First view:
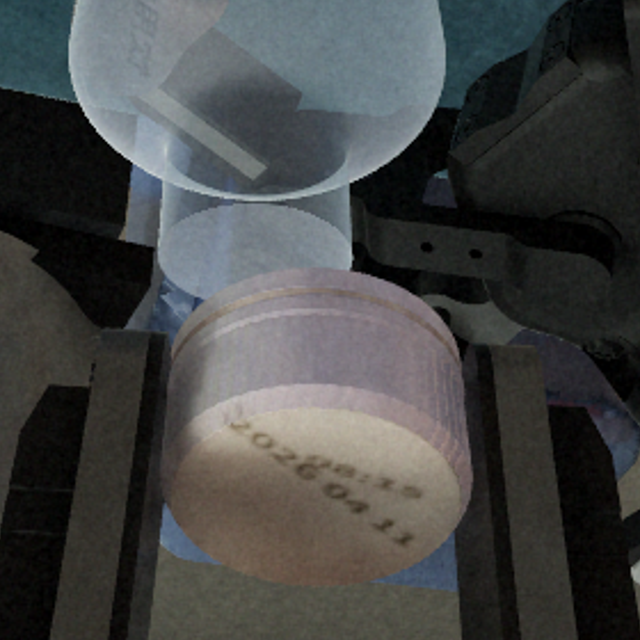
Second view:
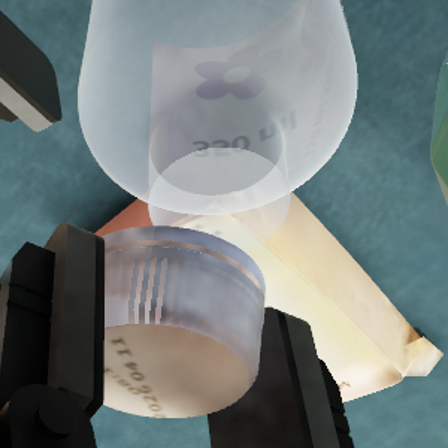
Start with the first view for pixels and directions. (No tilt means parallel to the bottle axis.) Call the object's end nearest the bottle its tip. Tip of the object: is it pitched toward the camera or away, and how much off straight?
Away, 13°
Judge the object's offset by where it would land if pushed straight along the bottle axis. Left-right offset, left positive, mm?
-7 mm
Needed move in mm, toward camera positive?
-7 mm
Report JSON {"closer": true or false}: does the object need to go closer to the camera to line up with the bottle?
{"closer": false}
